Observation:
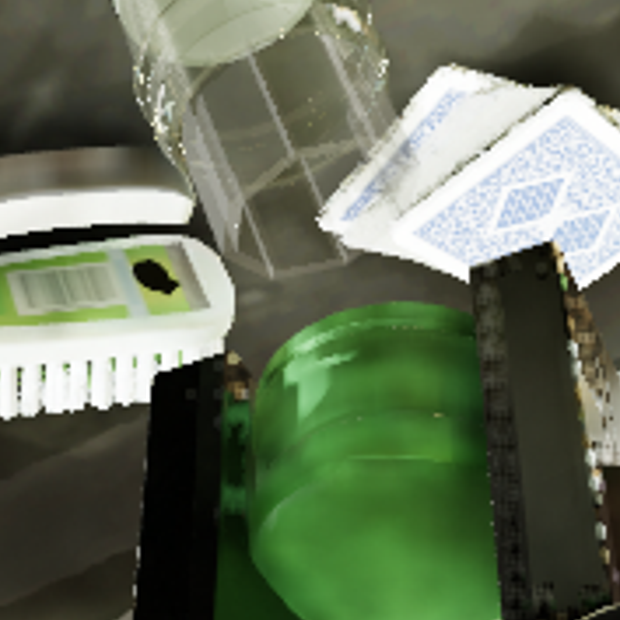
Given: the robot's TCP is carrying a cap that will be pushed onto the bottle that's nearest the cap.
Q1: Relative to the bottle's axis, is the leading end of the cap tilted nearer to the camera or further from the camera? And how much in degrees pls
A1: further, 17 degrees

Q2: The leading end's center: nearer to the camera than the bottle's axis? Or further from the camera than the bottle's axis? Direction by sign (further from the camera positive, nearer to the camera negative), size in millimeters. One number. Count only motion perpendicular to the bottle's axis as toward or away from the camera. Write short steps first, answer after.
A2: Leading end at (396, 402), bottle at (321, 211)
Gap along the axis ≈ 20.5 mm
Pushed straight on, it lands at (321, 226)
Its miss has a component of 13.6 px further from the camera
Scale that way ≈ 6.07 px/mm
Offset = 13.6 / 6.07 = 2.2 mm
So: 2.2

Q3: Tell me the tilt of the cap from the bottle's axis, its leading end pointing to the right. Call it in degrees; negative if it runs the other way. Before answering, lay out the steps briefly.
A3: Leading end at (396, 402)
10 mm back along its center line: (401, 490)
If it were straight, that would be at (437, 498)
The difference has a component of 30.1 px to the left
At about 11.82 px/mm, that's 30.1 / 11.82 = 2.5 mm
Its tail end leans asin(2.5 / 10) = 14° that way, so its leading end points to the right
So: 14
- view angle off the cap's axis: 47 degrees
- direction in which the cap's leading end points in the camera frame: [0.01, -0.75, 0.67]
